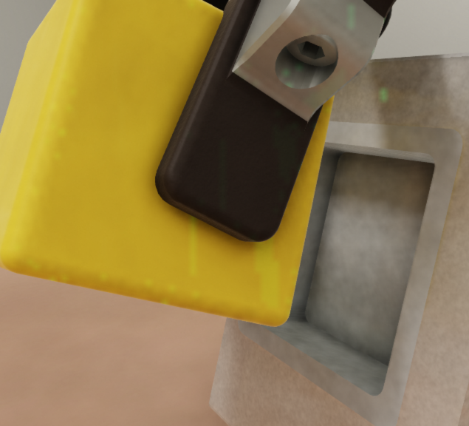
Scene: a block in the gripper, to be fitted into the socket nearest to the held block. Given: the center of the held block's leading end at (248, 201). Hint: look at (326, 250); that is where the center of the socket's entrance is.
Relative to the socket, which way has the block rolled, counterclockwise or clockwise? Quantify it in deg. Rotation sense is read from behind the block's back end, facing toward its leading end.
counterclockwise, 11.3°
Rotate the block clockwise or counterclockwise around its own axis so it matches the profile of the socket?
clockwise
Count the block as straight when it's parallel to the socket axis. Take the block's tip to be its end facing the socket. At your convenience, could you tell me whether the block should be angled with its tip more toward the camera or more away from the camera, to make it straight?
Away
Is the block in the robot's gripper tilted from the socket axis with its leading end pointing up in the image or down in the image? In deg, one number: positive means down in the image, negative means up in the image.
8.1
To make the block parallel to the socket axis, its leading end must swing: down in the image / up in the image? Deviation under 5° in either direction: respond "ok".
up
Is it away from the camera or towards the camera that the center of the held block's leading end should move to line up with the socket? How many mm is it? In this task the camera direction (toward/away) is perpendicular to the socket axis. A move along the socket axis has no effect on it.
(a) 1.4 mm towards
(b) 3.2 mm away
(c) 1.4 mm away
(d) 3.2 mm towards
a
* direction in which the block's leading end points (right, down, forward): [0.83, 0.27, 0.50]
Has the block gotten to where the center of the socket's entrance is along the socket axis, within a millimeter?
no
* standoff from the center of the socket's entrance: 23.7 mm
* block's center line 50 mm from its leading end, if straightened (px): (13, 162)
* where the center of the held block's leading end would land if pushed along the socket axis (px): (328, 214)
